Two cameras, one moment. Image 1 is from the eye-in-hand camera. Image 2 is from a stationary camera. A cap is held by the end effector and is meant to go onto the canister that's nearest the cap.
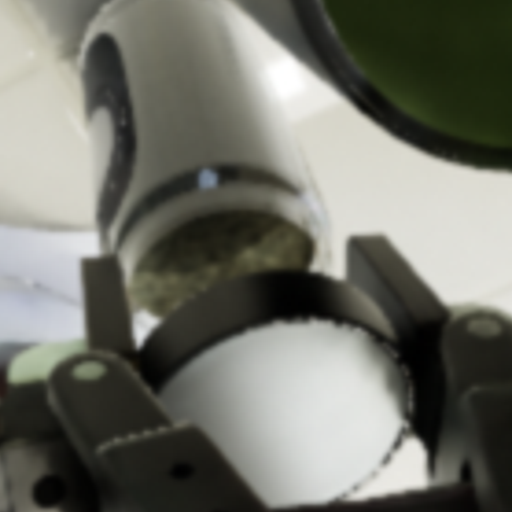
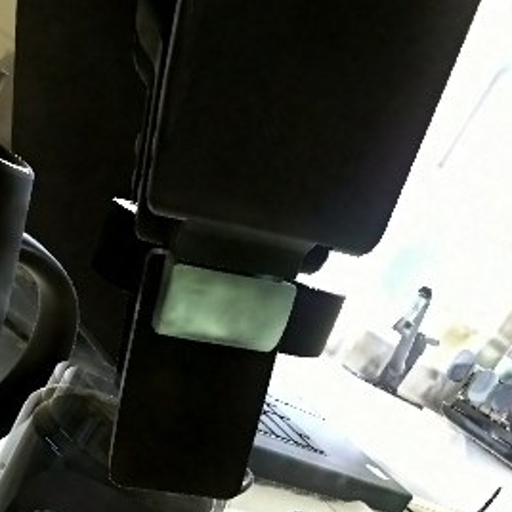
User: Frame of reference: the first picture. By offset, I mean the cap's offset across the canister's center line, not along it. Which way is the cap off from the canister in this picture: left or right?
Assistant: right
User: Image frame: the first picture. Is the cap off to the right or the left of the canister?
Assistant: It's off to the right.
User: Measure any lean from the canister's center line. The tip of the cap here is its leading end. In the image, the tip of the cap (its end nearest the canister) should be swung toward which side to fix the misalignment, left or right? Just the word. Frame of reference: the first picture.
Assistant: right
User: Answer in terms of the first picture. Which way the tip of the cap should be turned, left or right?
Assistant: It should be turned to the right.
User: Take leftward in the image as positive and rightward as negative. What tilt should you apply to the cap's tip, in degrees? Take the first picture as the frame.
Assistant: -2°
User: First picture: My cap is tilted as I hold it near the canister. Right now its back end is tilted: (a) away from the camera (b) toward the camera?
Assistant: b
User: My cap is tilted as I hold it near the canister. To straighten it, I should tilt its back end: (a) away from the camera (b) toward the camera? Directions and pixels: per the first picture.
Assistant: a
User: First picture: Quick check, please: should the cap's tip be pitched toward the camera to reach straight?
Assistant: Yes
